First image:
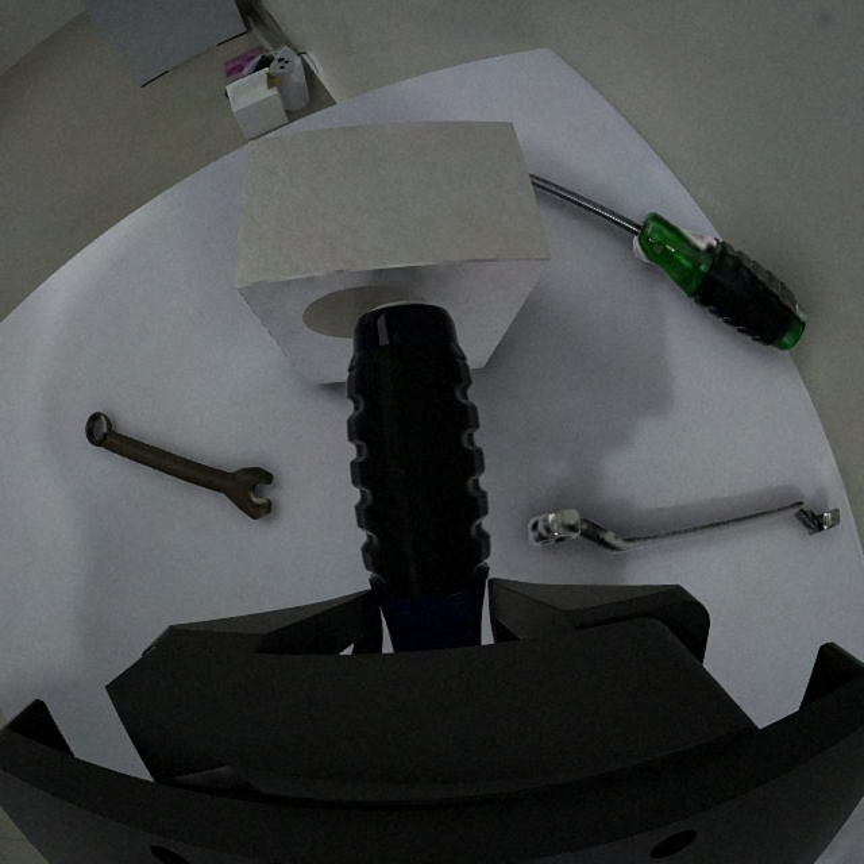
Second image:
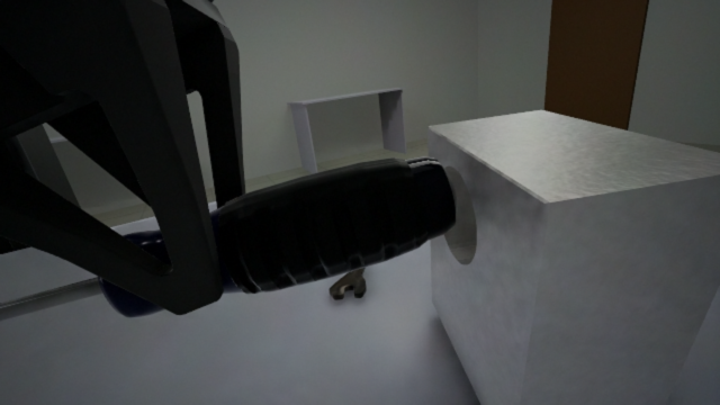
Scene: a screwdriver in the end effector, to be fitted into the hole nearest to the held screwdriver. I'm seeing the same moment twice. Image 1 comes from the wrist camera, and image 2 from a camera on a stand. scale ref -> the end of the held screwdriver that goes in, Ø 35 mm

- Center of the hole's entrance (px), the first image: (365, 315)
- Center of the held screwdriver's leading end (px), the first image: (401, 308)
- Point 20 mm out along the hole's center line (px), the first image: (370, 376)
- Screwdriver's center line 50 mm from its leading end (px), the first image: (420, 494)
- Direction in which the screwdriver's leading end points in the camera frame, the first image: [-0.10, -0.99, 0.02]
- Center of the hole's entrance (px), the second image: (454, 215)
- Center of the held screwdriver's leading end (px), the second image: (449, 190)
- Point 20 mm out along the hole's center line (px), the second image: (404, 223)
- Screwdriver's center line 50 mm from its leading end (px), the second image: (308, 229)
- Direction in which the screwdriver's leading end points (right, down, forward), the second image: [0.97, -0.26, 0.01]
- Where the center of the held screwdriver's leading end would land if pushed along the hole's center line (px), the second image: (466, 188)
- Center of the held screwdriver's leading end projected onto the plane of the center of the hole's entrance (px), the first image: (399, 288)
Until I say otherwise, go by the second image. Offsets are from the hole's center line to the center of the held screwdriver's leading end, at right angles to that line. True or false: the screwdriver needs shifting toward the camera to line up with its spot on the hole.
False
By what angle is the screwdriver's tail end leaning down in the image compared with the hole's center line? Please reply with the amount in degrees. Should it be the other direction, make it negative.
6
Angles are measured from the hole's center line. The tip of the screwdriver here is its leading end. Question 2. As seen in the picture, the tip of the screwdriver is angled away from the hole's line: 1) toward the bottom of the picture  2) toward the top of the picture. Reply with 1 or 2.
2
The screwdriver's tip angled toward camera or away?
toward
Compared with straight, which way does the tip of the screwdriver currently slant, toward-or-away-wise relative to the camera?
Toward the camera
